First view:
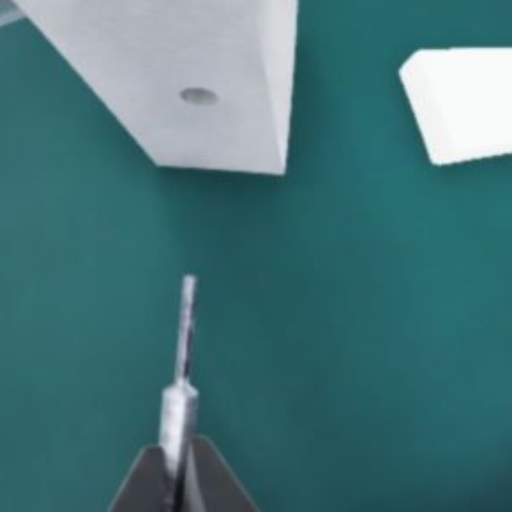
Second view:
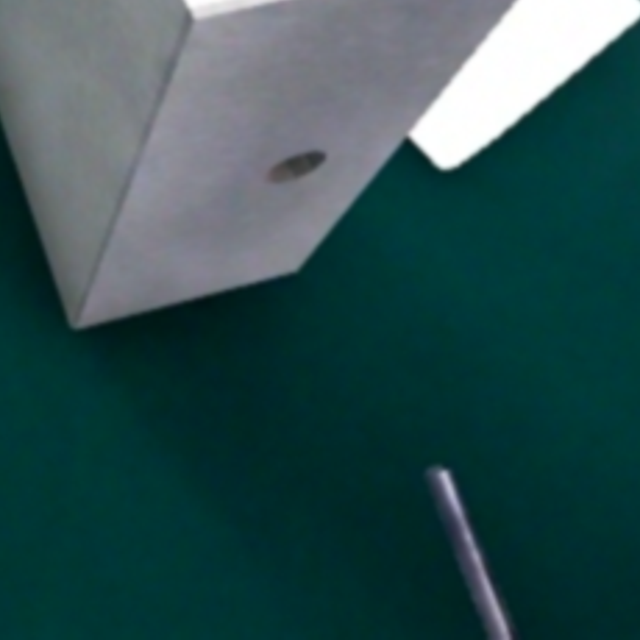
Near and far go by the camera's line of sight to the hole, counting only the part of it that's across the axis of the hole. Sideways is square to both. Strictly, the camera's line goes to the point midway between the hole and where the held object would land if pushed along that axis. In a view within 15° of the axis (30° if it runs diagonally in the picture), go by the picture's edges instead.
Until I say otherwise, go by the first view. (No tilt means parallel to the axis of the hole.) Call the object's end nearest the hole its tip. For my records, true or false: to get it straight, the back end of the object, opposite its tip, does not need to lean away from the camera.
True

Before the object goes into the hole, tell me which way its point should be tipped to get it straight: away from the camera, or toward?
Away

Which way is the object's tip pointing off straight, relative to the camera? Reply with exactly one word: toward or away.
toward

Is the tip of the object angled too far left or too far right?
Too far left

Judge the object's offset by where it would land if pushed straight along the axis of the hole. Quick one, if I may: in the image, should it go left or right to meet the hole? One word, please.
left

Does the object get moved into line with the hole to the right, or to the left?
left

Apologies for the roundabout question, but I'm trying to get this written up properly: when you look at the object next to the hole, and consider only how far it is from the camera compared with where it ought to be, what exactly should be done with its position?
Move it closer to the camera
